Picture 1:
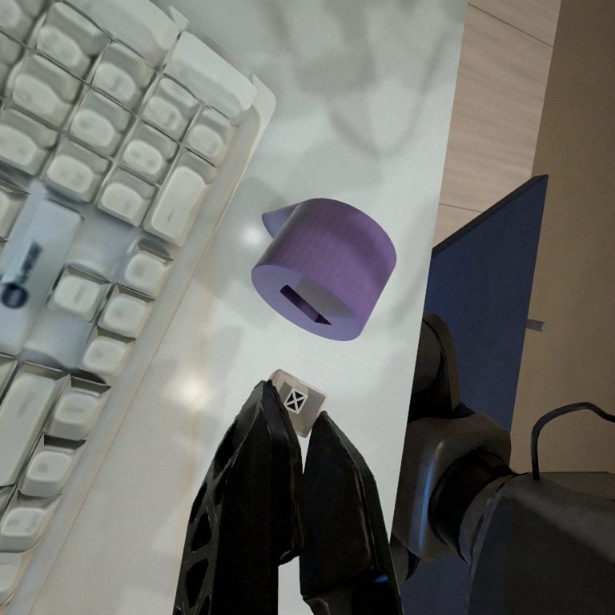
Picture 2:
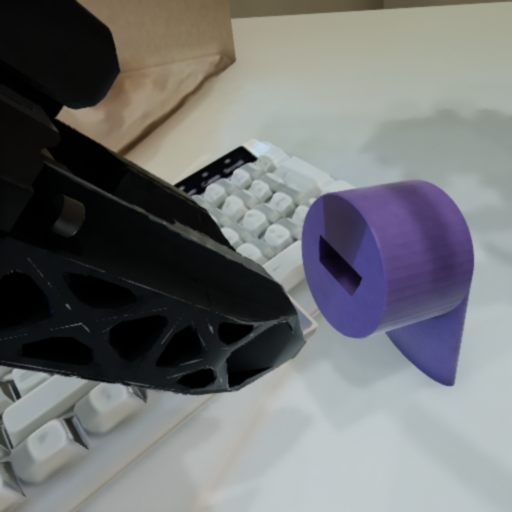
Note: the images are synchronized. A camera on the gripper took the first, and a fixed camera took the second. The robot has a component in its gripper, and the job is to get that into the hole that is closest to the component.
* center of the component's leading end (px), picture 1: (300, 379)
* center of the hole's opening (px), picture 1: (303, 306)
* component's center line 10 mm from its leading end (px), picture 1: (287, 403)
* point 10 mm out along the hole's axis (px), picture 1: (290, 327)
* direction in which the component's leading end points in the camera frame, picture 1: [0.48, -0.86, 0.14]
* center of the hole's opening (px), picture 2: (337, 266)
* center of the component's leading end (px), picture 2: (293, 308)
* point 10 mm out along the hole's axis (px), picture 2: (310, 273)
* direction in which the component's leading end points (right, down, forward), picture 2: [0.84, -0.42, 0.33]
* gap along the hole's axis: 23.3 mm
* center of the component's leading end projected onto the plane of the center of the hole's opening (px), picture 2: (362, 290)
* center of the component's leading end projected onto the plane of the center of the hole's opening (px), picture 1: (329, 327)
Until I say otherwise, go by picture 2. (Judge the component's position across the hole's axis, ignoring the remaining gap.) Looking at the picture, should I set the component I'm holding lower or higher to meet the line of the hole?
higher
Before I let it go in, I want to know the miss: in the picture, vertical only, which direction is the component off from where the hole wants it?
Down
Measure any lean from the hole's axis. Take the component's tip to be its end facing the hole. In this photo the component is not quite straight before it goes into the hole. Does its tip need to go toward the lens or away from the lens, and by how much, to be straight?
Away from the lens, 3°
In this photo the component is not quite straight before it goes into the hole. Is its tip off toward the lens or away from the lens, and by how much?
Toward the lens, 3°
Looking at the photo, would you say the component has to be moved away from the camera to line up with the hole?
Yes
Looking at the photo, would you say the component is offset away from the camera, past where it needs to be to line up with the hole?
No
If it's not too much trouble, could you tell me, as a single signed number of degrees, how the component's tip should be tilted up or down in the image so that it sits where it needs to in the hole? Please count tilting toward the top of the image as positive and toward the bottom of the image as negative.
-14°
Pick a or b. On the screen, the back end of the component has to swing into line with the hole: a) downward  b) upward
b
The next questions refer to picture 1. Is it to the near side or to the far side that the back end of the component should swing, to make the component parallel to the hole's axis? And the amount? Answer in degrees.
near side, 14°
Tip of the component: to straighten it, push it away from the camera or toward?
Away
